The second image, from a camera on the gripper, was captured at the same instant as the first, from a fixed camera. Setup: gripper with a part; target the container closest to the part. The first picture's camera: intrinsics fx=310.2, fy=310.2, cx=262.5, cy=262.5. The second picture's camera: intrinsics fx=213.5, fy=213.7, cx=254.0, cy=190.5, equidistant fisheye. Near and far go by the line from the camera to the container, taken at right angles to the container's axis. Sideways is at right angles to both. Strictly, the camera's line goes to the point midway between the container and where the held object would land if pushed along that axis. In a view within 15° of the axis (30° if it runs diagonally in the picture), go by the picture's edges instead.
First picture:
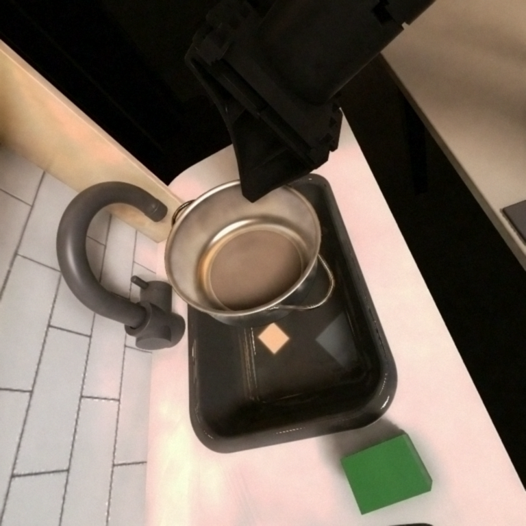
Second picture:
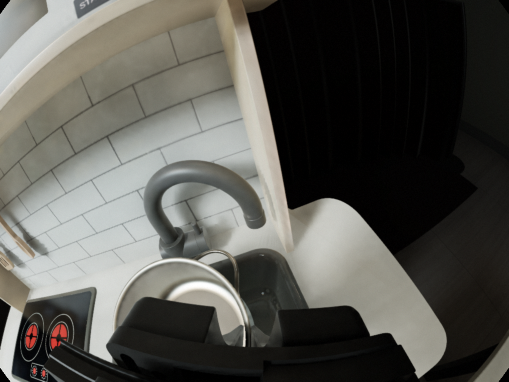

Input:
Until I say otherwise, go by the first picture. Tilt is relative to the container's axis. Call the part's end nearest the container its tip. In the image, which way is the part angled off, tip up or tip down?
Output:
Tip down

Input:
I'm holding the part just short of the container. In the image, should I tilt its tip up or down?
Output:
Up

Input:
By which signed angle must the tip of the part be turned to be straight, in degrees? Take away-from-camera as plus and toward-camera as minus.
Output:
-10°

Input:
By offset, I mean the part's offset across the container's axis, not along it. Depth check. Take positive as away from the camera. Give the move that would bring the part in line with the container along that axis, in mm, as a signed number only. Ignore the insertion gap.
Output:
-10

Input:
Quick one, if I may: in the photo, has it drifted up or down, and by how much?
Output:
Up, 11 mm

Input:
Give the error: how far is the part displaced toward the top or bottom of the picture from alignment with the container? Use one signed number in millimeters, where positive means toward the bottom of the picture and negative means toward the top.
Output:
-11 mm

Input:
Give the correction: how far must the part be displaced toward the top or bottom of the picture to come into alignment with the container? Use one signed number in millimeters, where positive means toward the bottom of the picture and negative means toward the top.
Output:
+11 mm
